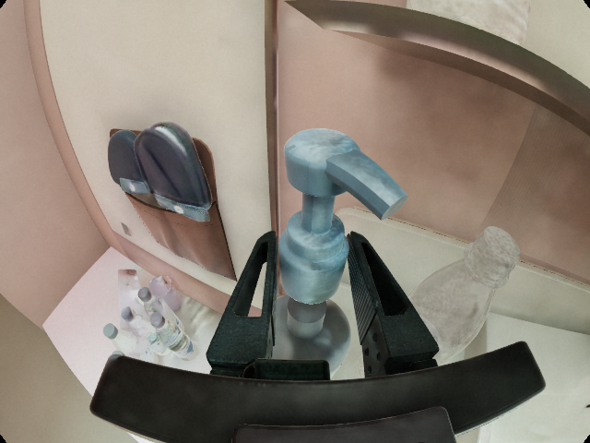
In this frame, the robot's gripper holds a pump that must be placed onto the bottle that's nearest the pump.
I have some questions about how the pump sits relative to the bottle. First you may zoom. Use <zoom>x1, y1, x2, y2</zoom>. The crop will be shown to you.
<zoom>200, 150, 440, 390</zoom>
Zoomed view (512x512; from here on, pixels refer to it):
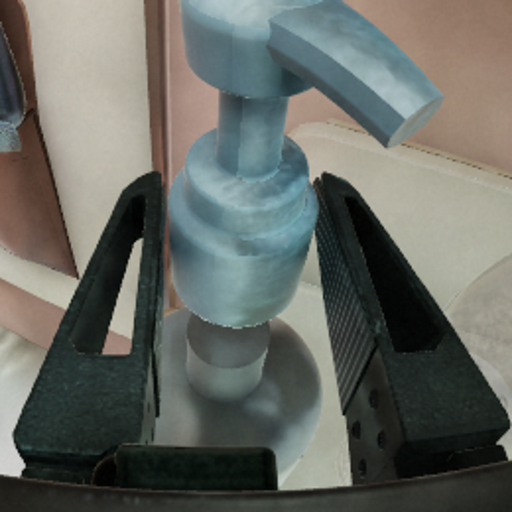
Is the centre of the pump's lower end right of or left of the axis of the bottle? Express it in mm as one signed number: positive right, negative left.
0.0
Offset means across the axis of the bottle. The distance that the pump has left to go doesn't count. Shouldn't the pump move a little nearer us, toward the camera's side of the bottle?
No
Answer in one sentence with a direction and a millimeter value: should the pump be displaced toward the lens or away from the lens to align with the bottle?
It should be displaced 1.8 mm away from the lens.
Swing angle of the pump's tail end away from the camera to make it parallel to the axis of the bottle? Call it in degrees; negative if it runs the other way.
0
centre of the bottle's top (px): x=228, y=331
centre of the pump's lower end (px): x=235, y=272
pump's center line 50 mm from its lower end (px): x=253, y=96
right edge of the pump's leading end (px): x=299, y=279
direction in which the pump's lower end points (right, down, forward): [-0.02, 0.74, 0.68]
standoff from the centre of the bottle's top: 32.2 mm
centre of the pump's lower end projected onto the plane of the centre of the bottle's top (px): x=228, y=336
